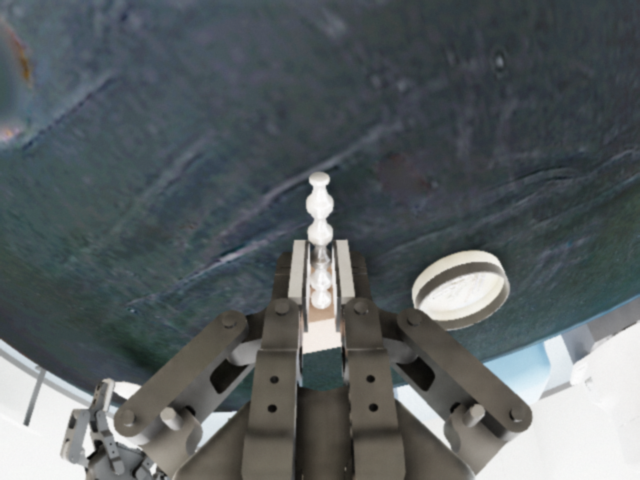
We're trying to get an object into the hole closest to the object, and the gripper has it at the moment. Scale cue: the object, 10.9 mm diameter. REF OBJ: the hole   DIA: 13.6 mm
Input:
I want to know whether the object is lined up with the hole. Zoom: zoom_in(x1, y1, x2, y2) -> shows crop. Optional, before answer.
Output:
zoom_in(280, 250, 380, 350)
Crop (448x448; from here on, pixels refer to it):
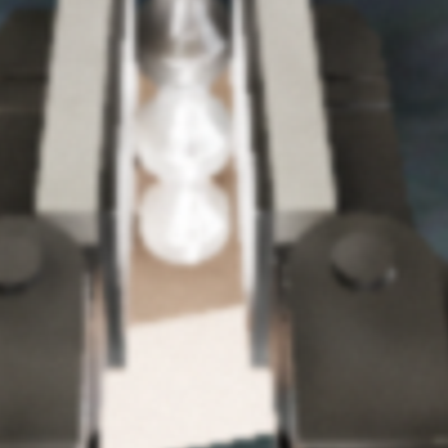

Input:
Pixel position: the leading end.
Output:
(185,228)

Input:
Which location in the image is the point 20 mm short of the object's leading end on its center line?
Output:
(183,126)

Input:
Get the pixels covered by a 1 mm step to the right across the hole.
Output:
7.8

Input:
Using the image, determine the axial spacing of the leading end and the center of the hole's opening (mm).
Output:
1

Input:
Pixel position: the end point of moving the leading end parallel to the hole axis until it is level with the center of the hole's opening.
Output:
(185,233)

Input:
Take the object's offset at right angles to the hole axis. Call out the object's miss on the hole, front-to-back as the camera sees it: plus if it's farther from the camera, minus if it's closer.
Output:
-7 mm

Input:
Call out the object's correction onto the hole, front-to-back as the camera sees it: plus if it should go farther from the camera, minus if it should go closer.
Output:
+7 mm

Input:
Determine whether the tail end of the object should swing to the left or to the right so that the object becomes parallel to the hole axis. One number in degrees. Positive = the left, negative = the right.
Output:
-1
